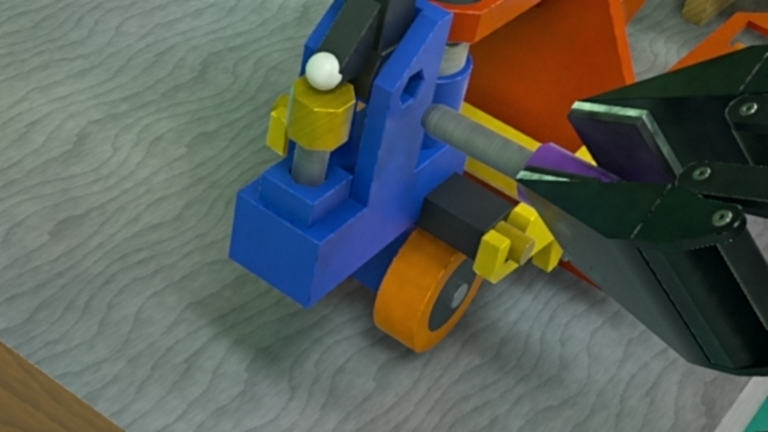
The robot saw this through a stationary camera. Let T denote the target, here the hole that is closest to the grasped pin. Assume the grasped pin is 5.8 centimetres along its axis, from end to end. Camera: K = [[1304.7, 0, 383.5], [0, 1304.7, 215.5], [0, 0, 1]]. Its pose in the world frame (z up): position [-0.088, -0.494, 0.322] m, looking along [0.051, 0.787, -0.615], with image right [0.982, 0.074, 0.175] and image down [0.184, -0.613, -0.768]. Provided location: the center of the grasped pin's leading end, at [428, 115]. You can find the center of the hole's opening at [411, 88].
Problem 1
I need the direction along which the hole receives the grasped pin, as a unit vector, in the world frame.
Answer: [-0.85, 0.52, 0.03]
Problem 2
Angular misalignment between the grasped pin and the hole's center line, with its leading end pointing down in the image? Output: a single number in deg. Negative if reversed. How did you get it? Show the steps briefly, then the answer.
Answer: Leading end at [428, 115]
20 mm back along its center line: [497, 151]
If it were straight, that would be at [497, 155]
The difference has a component of 3.3 px up in the image
At about 4.32 px/mm, that's 3.3 / 4.32 = 0.8 mm
Its tail end leans asin(0.8 / 20) = 2° that way, so its leading end points down in the image
=> 2
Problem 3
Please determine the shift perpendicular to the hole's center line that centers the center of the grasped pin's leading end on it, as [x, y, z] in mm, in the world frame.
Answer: [-1.4, -2.6, 6.6]
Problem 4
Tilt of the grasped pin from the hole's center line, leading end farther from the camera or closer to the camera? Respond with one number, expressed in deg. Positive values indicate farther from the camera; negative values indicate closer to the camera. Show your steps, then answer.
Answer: Leading end at [428, 115]
20 mm back along its center line: [497, 151]
If it were straight, that would be at [497, 155]
The difference has a component of 2.1 px closer to the camera
At about 1.3 px/mm, that's 2.1 / 1.3 = 1.6 mm
Its tail end leans asin(1.6 / 20) = 5° that way, so its leading end points farther from the camera
=> 5
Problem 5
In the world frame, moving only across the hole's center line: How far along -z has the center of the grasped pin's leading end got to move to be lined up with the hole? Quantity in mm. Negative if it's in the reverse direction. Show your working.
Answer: Move down in the image ≈ -3.6 mm, along [-0.33, -0.50, -0.81]
Move farther from the camera ≈ -6.3 mm, along [0.40, 0.70, -0.59]
z: -3.6 × -0.81 + -6.3 × -0.59 = 6.6 mm
=> -6.6
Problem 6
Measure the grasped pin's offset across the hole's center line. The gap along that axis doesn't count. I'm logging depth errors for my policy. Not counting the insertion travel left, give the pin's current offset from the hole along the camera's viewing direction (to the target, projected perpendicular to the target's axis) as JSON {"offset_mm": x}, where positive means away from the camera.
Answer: {"offset_mm": 6.3}
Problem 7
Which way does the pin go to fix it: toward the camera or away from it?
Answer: Toward the camera, 6.3 mm.
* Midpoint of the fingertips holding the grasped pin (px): [590, 184]
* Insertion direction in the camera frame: [-0.80, -0.50, 0.35]
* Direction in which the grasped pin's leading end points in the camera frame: [-0.78, -0.45, 0.43]
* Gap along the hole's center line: 4.5 mm
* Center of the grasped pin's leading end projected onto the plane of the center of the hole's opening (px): [412, 106]
